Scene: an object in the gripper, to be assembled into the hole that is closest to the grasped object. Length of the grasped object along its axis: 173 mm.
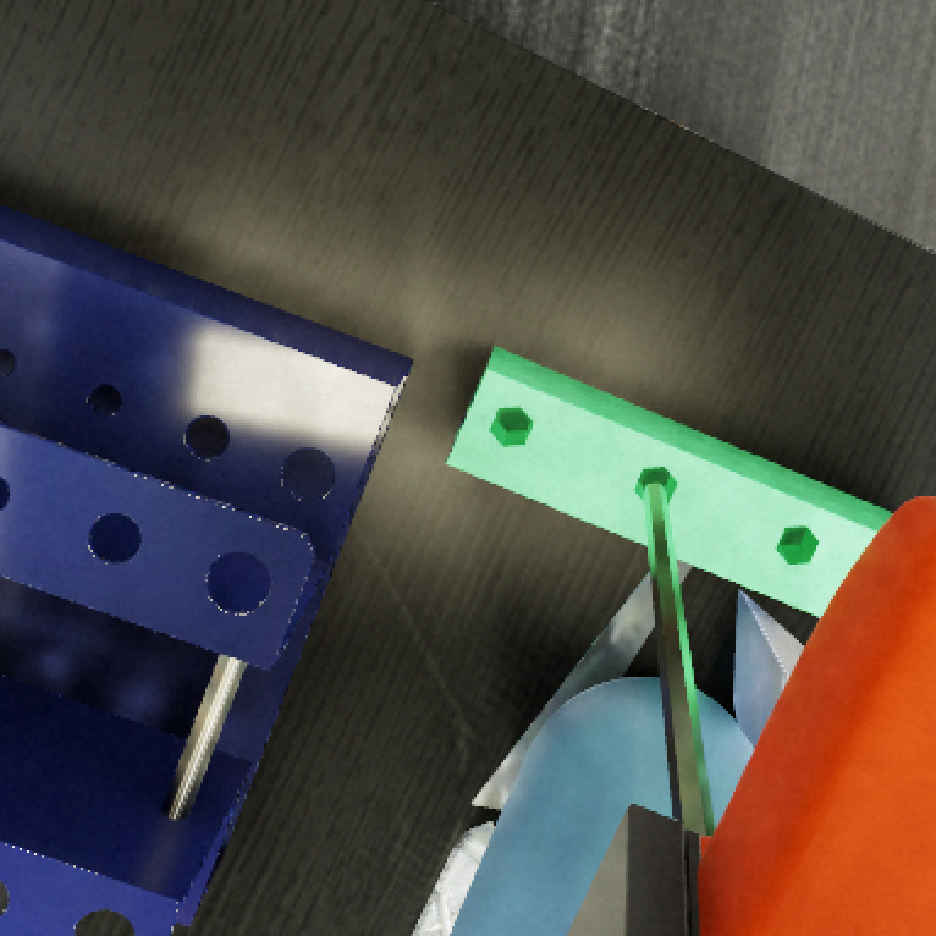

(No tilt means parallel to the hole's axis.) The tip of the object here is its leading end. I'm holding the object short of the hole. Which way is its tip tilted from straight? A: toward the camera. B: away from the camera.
B

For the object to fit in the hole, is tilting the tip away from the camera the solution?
No

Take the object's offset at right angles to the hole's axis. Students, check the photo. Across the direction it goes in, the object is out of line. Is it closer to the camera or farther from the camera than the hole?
Closer

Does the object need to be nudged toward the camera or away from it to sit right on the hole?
Away from it

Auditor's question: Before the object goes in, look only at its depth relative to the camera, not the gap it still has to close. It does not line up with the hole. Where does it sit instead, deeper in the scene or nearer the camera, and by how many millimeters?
Nearer the camera, 3 mm
